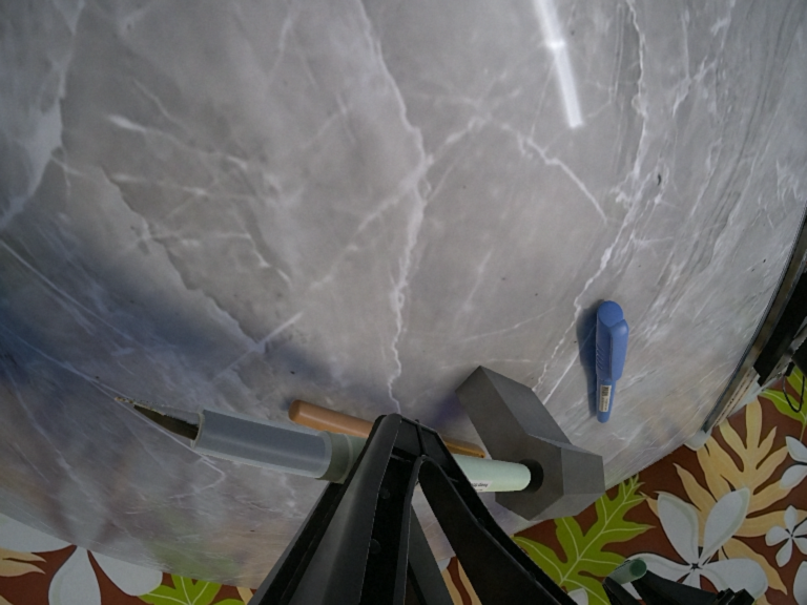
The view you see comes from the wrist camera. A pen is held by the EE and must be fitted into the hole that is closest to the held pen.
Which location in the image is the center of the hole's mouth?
(527,476)

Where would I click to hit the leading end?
(521,477)

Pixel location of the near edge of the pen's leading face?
(532,478)

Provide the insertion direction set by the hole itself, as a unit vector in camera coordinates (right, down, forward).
[0.72, 0.38, 0.59]

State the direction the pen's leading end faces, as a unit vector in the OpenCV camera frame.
[0.75, 0.35, 0.56]

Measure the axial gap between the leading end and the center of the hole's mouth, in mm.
8

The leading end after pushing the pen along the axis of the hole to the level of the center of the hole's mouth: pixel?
(531,478)

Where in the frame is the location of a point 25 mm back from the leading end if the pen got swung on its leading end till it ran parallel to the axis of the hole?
(481,473)

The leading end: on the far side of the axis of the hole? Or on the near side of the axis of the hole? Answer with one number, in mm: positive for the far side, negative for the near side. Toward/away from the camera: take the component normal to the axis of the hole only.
-2

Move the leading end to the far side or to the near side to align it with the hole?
far side

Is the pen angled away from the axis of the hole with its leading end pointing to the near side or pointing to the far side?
near side

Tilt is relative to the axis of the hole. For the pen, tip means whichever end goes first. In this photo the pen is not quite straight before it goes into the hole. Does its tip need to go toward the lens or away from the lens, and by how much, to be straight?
Away from the lens, 2.9°

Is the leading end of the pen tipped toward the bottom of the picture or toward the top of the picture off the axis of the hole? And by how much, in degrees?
1.2 degrees up

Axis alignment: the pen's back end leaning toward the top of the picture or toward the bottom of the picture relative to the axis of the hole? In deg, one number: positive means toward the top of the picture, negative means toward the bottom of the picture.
-1.2
